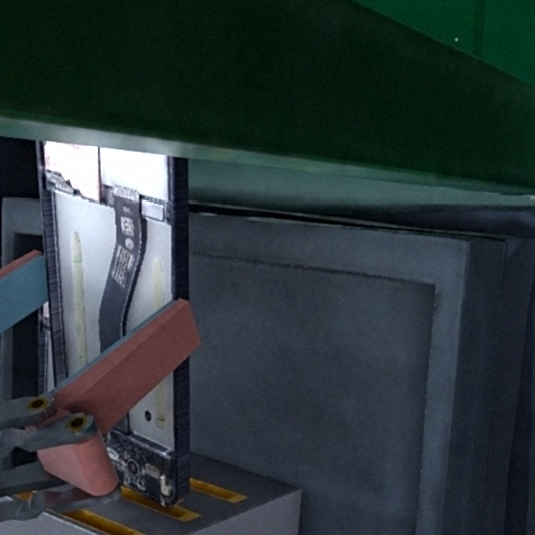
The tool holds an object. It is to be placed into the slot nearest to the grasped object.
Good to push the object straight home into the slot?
No. Swing the object's tail end 4° right and 12° farther from the camera, pivoting on its leading end. Then push it straight in.
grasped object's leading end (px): [122, 479]
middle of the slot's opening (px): [121, 491]
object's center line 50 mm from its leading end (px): [117, 376]
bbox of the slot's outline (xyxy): [56, 467, 192, 518]
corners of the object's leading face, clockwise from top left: [65, 457], [78, 450], [183, 502], [170, 510]
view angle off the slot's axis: 69°
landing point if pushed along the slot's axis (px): [121, 491]
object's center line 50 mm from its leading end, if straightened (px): [127, 367]
